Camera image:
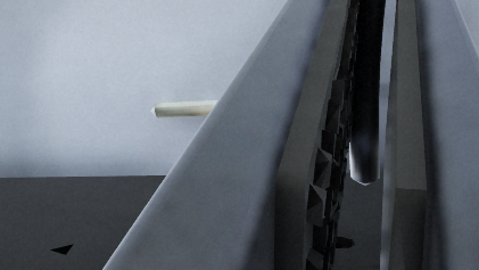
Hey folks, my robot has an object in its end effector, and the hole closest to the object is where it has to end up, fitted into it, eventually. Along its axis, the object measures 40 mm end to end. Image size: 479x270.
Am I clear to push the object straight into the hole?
No. Tilt the object's rear end 10 degrees away from the camera, pivoting on its leading end. Move the object 4 mm left. Then guide it straight in.

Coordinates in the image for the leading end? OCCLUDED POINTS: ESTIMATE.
(364,185)

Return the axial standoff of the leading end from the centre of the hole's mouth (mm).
9 mm

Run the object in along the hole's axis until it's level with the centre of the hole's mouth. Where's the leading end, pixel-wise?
(362,242)
